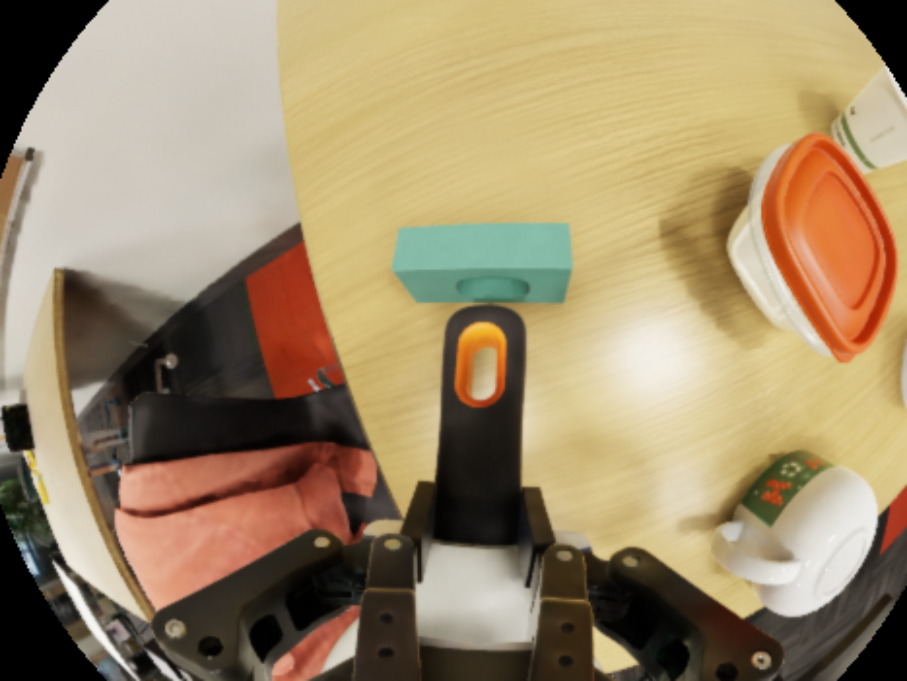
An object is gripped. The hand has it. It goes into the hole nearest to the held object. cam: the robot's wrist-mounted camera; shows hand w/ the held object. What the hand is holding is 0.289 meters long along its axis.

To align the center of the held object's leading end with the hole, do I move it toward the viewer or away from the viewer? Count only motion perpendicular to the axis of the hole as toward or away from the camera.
Away

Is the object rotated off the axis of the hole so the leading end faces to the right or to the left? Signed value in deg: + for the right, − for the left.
-1

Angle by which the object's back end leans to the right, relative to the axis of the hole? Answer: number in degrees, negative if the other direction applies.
1

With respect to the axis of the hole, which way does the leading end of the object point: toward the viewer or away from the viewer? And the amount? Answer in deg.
Away, 1°
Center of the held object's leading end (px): x=487, y=309
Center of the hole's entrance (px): x=492, y=288
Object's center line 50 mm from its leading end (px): x=482, y=418
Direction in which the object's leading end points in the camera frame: [0.05, -0.95, 0.29]
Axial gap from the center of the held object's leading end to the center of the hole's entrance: 16.2 mm
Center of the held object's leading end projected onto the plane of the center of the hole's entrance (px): x=488, y=278
